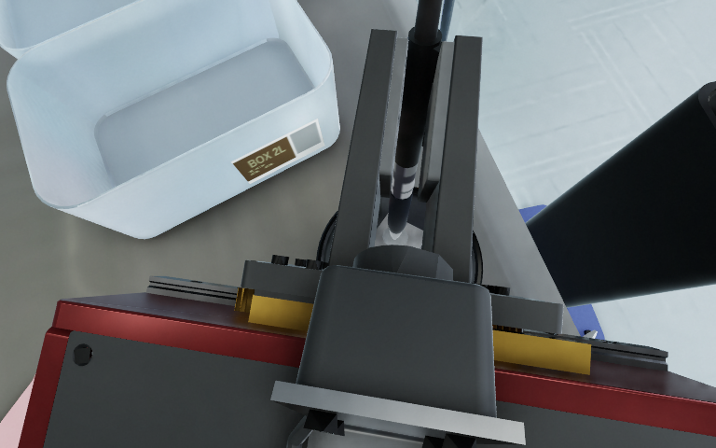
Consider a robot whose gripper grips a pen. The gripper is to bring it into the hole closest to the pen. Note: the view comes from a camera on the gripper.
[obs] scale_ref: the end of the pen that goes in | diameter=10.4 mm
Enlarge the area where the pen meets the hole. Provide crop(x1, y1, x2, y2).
crop(330, 190, 430, 290)
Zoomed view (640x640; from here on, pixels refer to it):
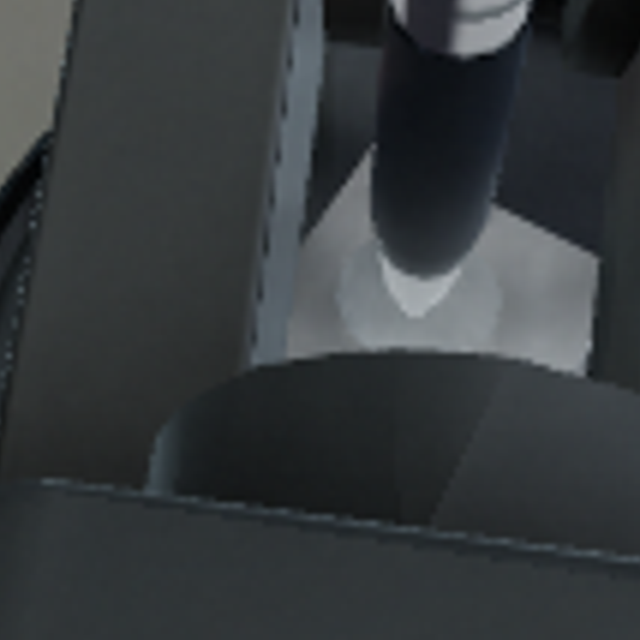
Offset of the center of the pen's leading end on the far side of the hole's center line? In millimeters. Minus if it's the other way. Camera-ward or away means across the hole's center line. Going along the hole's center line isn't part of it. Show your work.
Leading end at (414, 304), hole at (418, 296)
Gap along the axis ≈ 7.7 mm
Pushed straight in, it lands at (408, 347)
Its miss has a component of 52.2 px toward the camera
Scale that way ≈ 8.73 px/mm
Offset = 52.2 / 8.73 = 6.0 mm
Final answer: -6.0
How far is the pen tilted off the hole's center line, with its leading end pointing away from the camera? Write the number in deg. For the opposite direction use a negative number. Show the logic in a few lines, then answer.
Leading end at (414, 304)
30 mm back along its center line: (438, 147)
If it were straight, that would be at (442, 108)
The difference has a component of 37.4 px toward the camera
At about 9.73 px/mm, that's 37.4 / 9.73 = 3.8 mm
Its back end leans asin(3.8 / 30) = 7° that way, so its leading end points away from the camera
Final answer: 7
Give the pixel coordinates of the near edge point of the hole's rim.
(408, 365)
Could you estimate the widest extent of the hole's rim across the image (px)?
165 px
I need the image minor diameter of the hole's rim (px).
135 px
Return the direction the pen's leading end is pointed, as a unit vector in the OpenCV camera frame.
[0.03, 0.46, 0.89]
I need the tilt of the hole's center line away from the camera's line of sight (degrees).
33°
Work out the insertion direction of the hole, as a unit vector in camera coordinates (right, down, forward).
[0.01, 0.57, 0.82]
